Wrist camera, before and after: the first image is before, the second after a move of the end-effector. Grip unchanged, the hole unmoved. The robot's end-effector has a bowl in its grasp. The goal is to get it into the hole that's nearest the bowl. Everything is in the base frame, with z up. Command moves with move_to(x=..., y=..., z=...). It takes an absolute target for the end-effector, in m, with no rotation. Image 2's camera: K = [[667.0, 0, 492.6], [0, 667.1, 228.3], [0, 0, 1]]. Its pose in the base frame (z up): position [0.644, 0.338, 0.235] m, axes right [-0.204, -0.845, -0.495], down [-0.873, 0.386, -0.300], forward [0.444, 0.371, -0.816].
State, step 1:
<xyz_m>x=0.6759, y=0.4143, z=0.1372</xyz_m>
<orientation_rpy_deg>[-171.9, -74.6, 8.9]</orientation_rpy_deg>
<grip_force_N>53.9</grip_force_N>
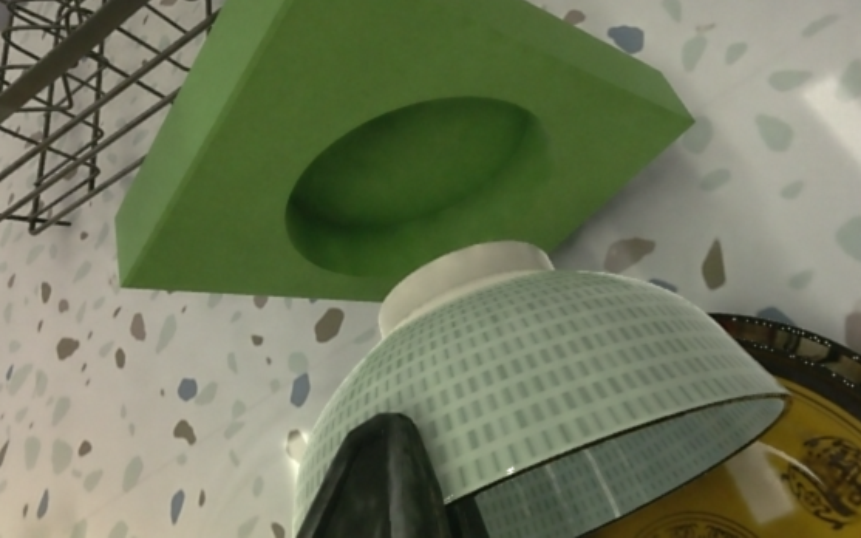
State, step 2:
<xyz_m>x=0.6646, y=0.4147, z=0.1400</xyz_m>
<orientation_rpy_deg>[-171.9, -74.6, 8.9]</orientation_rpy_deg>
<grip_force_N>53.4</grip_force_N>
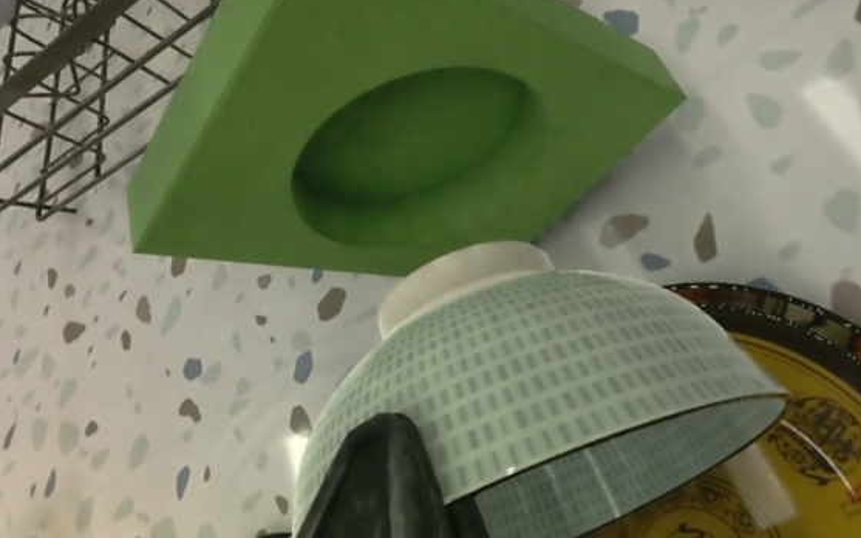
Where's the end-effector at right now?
x=0.6646, y=0.4147, z=0.1400
